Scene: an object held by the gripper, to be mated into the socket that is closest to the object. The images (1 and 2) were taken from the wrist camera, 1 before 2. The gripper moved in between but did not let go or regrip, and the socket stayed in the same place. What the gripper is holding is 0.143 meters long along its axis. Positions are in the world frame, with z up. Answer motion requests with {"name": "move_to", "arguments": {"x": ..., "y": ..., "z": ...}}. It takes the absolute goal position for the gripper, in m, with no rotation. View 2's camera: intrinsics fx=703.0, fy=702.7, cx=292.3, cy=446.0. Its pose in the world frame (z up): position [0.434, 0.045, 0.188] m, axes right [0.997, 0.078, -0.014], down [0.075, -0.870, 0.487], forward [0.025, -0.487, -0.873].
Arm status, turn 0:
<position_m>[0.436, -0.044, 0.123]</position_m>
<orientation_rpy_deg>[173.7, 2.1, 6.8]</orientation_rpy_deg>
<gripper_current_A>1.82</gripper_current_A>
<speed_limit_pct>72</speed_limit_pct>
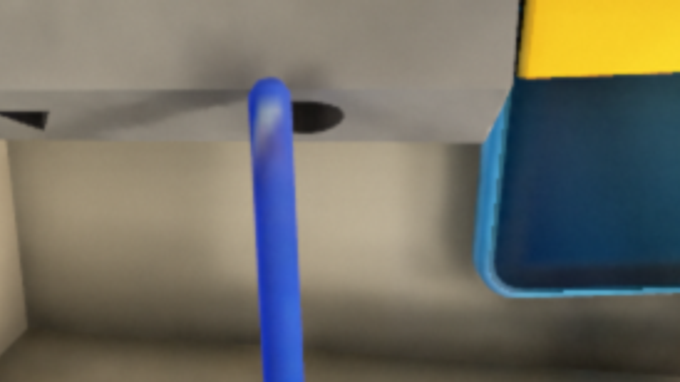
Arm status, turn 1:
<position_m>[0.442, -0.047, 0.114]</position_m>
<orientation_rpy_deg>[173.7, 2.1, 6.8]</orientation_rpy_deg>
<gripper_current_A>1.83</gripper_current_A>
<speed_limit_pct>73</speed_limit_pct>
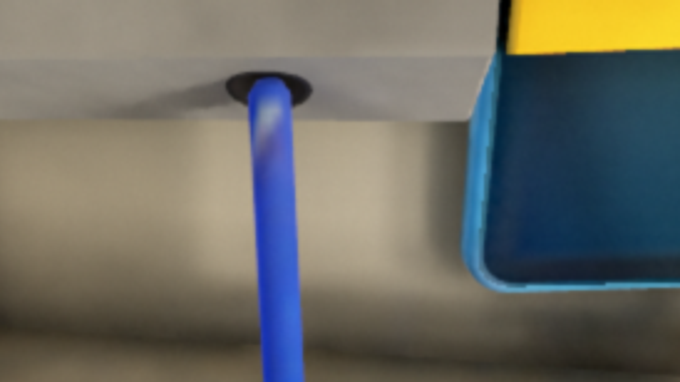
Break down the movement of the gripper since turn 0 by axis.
[0.006, -0.003, -0.009]
